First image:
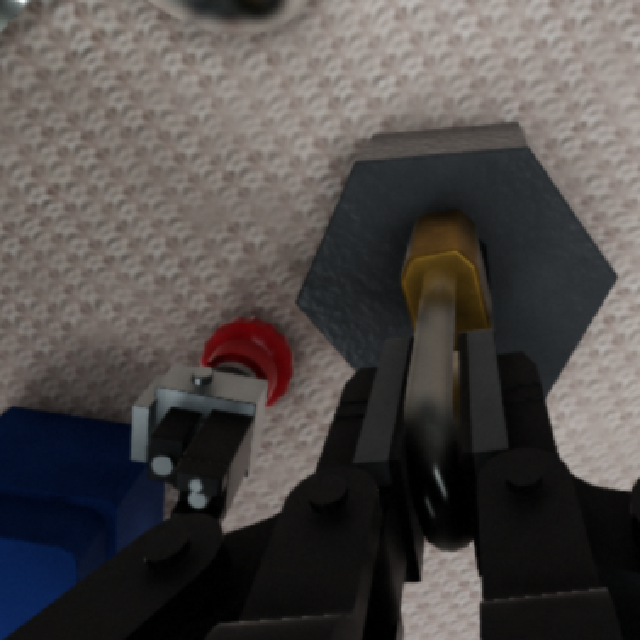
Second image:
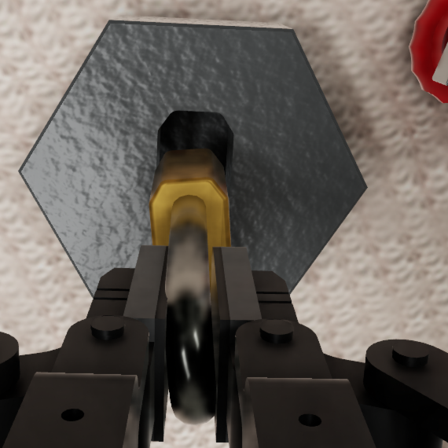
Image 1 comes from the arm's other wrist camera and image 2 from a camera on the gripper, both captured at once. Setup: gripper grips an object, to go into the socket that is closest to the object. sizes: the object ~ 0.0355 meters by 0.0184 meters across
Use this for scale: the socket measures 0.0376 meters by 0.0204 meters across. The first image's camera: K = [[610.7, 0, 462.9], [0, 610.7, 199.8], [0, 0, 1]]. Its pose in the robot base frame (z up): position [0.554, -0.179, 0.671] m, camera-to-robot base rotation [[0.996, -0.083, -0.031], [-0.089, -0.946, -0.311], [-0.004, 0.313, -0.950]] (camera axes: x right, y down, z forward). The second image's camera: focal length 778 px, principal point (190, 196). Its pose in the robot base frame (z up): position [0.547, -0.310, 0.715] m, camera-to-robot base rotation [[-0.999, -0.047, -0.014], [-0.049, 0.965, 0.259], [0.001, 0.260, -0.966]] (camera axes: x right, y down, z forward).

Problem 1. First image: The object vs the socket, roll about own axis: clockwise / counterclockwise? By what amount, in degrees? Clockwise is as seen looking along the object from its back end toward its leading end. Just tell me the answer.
counterclockwise, 6.6°

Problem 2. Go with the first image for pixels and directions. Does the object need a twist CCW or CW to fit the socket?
It needs a 6.6° twist CW.

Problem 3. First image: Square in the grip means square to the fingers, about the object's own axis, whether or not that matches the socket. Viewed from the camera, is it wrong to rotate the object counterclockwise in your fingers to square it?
Yes

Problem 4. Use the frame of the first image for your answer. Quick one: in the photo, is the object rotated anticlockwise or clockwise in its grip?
It's rotated anticlockwise in its grip.

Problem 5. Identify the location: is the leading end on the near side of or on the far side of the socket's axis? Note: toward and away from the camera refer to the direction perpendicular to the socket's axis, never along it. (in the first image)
near side

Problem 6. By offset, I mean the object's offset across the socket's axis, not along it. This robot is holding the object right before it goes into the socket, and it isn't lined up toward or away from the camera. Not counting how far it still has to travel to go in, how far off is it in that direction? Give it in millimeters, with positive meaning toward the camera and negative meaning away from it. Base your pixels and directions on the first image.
+8 mm

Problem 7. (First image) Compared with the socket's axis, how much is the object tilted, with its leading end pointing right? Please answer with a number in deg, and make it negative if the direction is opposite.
-0.1

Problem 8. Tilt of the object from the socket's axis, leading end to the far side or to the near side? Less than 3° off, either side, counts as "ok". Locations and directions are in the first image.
ok

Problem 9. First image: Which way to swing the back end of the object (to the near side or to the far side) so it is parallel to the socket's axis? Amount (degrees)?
far side, 1.3°
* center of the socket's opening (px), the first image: (455, 291)
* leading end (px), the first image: (452, 268)
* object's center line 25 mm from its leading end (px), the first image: (450, 308)
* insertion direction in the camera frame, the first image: [0.00, -0.31, 0.95]
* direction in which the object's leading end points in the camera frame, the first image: [0.00, -0.29, 0.96]
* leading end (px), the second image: (192, 212)
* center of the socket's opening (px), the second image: (193, 179)
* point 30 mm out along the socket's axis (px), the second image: (194, 210)
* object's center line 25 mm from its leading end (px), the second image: (192, 243)
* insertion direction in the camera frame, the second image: [0.00, -0.26, 0.97]
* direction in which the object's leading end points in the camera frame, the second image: [0.00, -0.28, 0.96]
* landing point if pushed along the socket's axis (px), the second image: (192, 209)
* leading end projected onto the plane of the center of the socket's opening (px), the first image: (452, 264)
